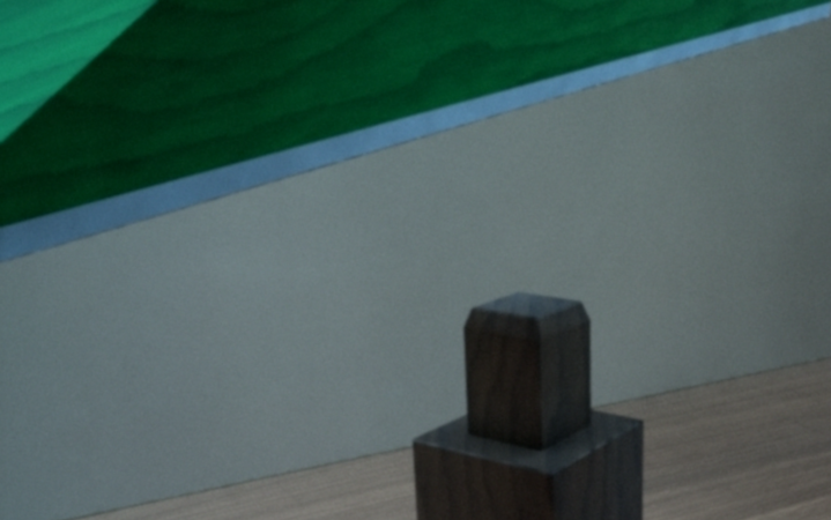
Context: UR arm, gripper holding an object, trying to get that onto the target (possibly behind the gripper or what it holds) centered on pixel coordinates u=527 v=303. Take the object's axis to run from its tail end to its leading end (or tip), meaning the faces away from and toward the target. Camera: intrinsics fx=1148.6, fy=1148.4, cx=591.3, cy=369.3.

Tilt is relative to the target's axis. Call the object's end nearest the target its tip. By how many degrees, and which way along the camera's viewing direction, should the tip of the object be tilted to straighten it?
11.7° toward the camera
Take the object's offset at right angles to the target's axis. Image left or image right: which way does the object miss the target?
Image left
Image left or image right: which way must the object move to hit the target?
Image right
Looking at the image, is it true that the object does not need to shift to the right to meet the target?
No
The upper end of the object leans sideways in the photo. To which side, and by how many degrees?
Right, 6.3°
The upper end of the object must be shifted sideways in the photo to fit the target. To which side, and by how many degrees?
Left, 6.3°
